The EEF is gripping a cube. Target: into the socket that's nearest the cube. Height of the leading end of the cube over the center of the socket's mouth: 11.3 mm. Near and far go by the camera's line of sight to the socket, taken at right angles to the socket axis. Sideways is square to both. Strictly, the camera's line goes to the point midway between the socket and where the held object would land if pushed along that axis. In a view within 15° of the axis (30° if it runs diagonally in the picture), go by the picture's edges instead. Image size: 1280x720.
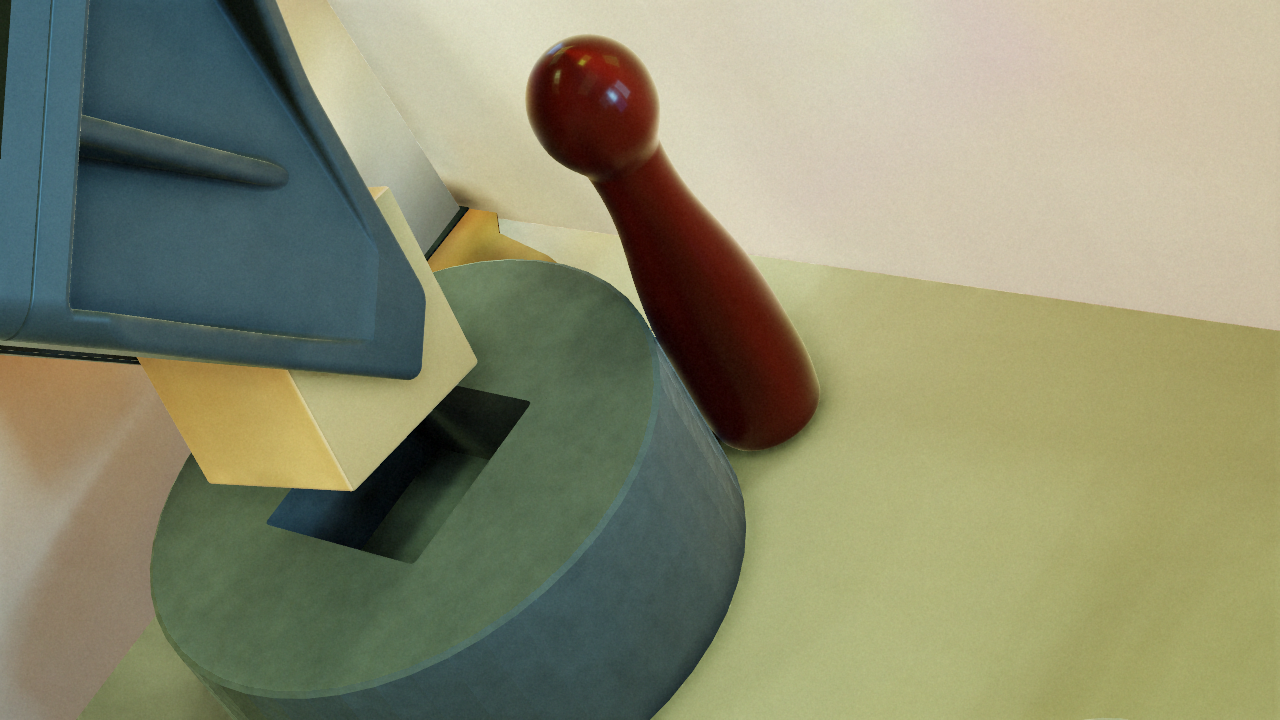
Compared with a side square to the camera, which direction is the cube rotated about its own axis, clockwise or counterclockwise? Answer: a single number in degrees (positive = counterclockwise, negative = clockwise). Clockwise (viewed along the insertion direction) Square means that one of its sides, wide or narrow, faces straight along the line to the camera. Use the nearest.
36
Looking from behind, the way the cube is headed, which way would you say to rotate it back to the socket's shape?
Clockwise.
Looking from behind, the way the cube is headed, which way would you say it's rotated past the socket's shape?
Counterclockwise.
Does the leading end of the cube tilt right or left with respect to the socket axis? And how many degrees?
7° left
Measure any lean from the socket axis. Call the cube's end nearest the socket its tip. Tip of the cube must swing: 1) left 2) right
2
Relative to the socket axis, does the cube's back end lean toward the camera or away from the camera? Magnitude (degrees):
11° away
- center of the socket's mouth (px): (397, 463)
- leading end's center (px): (344, 423)
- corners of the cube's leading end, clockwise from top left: (207, 485), (334, 360), (480, 362), (354, 493)
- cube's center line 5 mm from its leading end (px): (328, 394)
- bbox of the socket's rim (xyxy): [264, 369, 532, 564]
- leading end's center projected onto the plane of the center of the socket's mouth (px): (381, 476)
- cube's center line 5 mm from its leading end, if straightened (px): (326, 400)
